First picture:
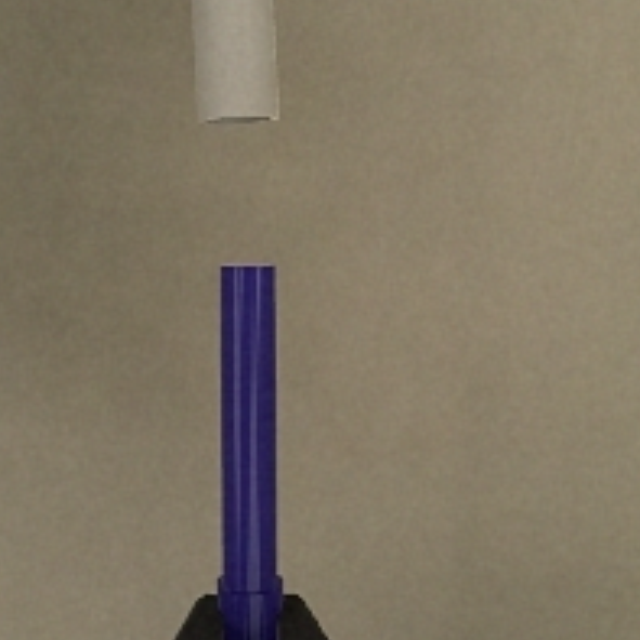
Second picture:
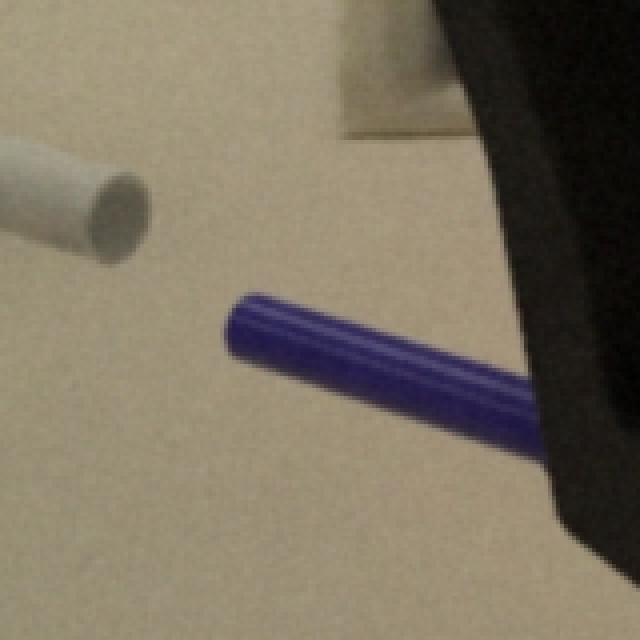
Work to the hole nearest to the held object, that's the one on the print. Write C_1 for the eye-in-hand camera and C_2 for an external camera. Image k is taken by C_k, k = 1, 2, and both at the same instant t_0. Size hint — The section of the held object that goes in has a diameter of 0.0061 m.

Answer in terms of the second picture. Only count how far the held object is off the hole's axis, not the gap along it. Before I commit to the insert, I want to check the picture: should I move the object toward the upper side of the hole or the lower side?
Move it toward the upper side in the picture.
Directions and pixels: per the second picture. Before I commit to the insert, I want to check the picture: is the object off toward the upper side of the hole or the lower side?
It's off toward the lower side in the picture.
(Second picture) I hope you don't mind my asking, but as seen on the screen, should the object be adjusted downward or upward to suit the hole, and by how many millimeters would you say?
Upward, 5 mm
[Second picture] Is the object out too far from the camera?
Yes
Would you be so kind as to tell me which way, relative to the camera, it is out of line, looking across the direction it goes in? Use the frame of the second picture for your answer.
Away from the camera
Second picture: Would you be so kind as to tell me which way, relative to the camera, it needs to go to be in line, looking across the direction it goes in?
Toward the camera
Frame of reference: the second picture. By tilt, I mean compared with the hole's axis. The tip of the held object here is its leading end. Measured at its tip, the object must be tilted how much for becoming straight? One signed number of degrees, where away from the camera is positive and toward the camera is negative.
-2.6°
